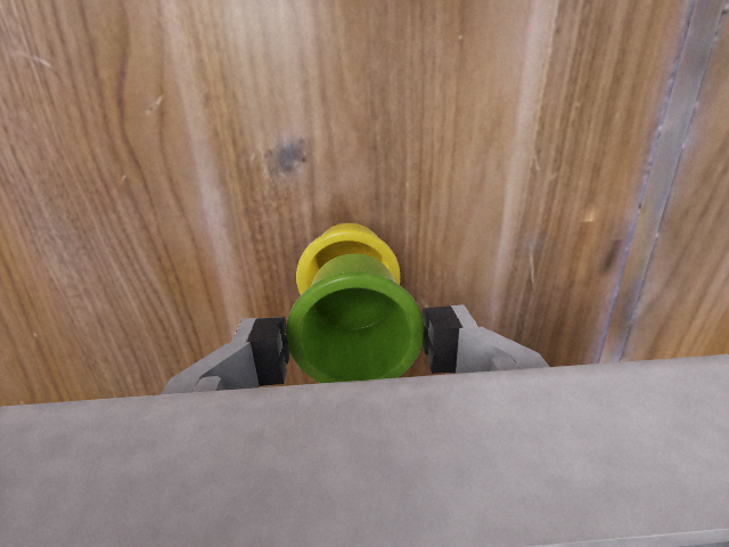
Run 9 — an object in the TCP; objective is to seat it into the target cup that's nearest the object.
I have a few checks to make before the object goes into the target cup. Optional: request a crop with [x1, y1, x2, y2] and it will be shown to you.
[260, 190, 480, 410]
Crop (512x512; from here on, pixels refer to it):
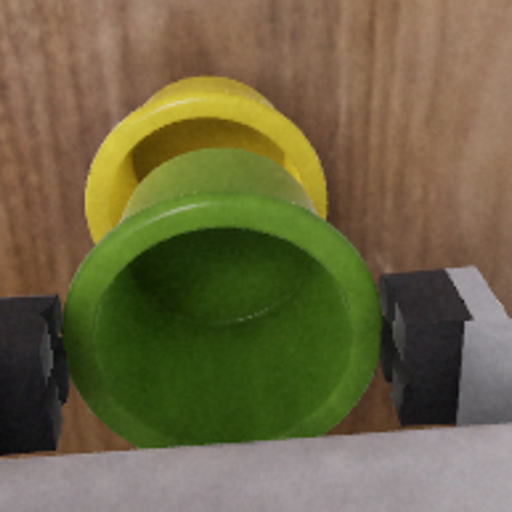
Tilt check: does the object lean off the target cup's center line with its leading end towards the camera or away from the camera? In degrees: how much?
0 deg
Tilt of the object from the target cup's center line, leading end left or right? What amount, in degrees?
1 deg left
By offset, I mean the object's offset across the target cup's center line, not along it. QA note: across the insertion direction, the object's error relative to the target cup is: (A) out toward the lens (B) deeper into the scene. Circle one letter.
A
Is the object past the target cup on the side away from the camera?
No
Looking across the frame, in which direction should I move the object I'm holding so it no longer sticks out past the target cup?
To the left.
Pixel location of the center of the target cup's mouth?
(206, 211)
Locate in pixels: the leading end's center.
(219, 239)
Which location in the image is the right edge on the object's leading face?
(318, 239)
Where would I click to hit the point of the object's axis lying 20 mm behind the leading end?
(221, 291)
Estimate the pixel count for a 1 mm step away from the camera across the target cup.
4.0
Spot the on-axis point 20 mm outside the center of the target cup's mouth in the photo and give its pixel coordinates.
(205, 252)
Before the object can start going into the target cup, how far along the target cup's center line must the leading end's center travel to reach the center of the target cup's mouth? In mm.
25.0 mm
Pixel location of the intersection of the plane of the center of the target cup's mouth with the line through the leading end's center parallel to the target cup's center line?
(219, 188)
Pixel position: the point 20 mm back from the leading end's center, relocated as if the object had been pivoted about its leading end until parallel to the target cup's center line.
(220, 291)
